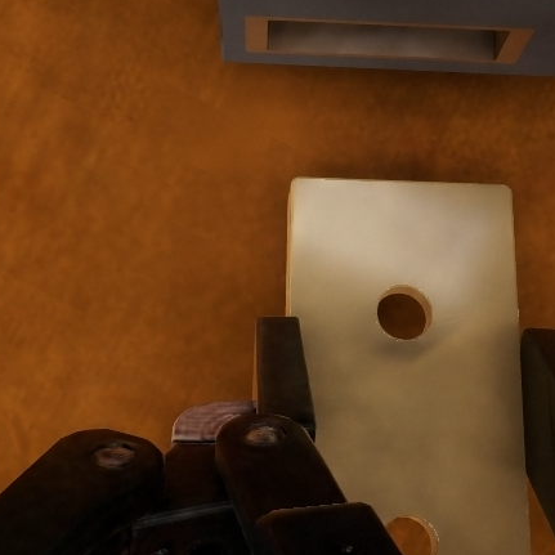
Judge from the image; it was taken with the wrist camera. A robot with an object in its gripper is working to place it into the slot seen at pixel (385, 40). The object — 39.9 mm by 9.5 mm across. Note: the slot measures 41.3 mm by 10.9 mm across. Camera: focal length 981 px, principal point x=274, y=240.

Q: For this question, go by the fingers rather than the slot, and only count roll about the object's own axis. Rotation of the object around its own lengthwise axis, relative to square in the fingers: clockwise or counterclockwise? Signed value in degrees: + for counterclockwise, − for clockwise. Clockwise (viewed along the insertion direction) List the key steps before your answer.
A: Across its leading end, its midline runs from x=289, y=185 to x=505, y=193
Square in the fingers, that would run from x=289, y=184 to x=504, y=193
So it's rolled about 1° counterclockwise
=> 1

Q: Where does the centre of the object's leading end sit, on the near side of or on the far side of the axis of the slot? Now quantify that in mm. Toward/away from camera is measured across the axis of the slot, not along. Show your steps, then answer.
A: Leading end at x=397, y=189, slot at x=385, y=40
Gap along the axis ≈ 21.7 mm
Pushed straight in, it lands at x=397, y=81
Its miss has a component of 40.9 px to the far side
Scale that way ≈ 2.52 px/mm
Offset = 40.9 / 2.52 = 16.2 mm
=> 16.2 mm to the far side

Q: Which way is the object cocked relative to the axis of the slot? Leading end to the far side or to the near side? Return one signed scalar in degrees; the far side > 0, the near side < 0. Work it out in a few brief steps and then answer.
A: If it were straight, the object would be seen about 70° from end-on
It's seen about 69° from end-on
Its back end leans 70 - 69 = 1° to the near side, so its leading end points to the far side
=> 1

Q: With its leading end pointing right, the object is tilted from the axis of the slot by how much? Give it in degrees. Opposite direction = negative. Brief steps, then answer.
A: Leading end at x=397, y=189
50 mm back along its center line: x=402, y=467
If it were straight, that would be at x=396, y=467
The difference has a component of 5.3 px right
At about 5.97 px/mm, that's 5.3 / 5.97 = 0.9 mm
Its back end leans asin(0.9 / 50) = 1° that way, so its leading end points left
=> -1
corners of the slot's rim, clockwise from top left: x=267, y=19, x=511, y=30, x=495, y=60, x=266, y=50
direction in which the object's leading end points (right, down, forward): [0.02, -0.95, 0.30]
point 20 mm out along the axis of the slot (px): x=384, y=147
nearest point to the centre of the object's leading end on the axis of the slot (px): x=384, y=156
